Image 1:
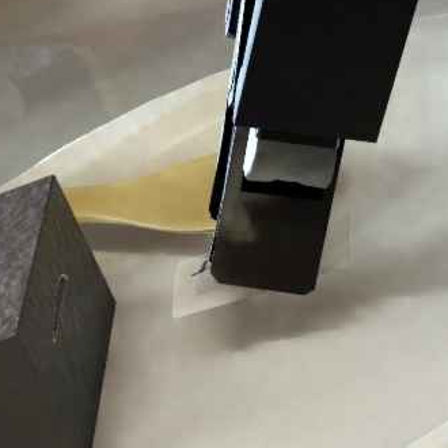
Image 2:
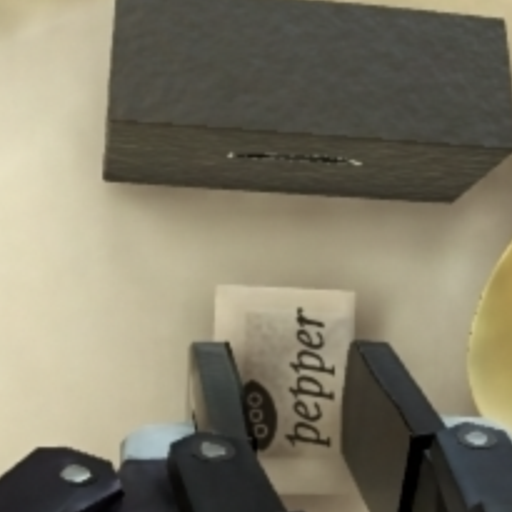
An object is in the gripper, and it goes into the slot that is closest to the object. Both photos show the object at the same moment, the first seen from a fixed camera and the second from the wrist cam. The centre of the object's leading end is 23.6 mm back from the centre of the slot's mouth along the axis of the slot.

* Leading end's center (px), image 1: [175, 287]
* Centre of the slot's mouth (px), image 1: [58, 303]
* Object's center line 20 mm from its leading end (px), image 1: [266, 259]
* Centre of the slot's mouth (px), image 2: [286, 156]
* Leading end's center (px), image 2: [287, 288]
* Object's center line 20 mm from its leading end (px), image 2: [283, 395]
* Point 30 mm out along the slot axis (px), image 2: [284, 315]
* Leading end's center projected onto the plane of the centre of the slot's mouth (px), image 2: [288, 168]
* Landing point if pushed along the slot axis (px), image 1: [70, 324]
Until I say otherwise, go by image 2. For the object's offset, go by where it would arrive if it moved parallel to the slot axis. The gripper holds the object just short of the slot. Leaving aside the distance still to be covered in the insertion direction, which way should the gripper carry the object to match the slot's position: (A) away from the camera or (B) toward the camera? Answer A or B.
B
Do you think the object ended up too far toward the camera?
No
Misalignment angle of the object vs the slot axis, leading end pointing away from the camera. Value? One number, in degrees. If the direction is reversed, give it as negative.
-3
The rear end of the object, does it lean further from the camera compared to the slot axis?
Yes
